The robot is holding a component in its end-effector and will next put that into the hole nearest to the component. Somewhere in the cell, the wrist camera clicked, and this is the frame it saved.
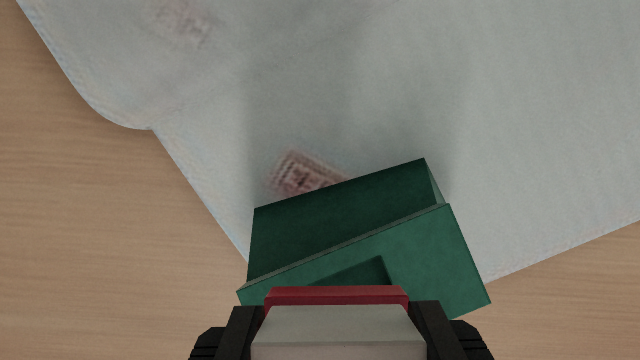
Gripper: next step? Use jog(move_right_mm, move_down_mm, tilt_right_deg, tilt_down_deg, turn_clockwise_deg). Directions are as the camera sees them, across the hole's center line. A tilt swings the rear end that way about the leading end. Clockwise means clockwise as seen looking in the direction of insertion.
jog(0.1, 2.3, 0, -1, -22)
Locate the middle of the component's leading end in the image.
[336, 317]
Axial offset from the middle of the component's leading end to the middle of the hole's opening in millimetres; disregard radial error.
Hard to tell from nearly end-on: probably 24 to 48 mm. A side view would help.
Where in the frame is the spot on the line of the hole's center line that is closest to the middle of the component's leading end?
[336, 325]
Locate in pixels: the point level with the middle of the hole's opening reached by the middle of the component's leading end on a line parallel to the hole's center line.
[336, 302]
